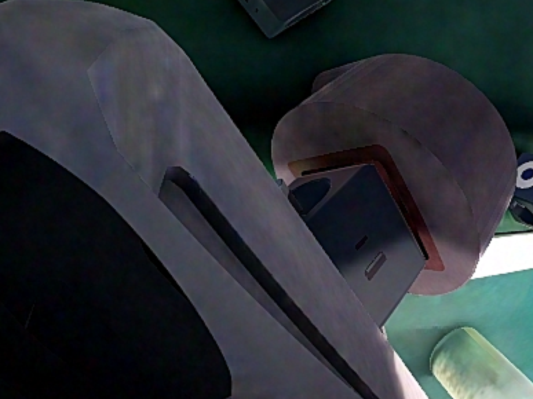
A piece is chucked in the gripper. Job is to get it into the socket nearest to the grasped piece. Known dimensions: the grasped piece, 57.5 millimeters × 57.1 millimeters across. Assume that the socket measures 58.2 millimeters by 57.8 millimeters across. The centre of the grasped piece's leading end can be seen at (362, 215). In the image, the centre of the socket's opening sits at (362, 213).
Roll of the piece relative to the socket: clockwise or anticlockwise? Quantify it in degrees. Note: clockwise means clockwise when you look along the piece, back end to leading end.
Anticlockwise, 1.9°

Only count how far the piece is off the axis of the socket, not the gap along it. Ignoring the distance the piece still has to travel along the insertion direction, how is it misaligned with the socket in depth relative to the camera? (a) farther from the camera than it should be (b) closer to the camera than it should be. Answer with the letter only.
b
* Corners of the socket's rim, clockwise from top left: (298, 171), (379, 159), (431, 261), (351, 250)
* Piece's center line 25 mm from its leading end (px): (330, 250)
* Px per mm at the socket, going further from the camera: 1.1
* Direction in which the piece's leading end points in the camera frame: [0.61, -0.67, 0.41]
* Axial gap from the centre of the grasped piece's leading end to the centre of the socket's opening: 2.4 mm
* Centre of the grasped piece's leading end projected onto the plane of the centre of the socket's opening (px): (364, 212)
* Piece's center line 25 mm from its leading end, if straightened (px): (331, 250)
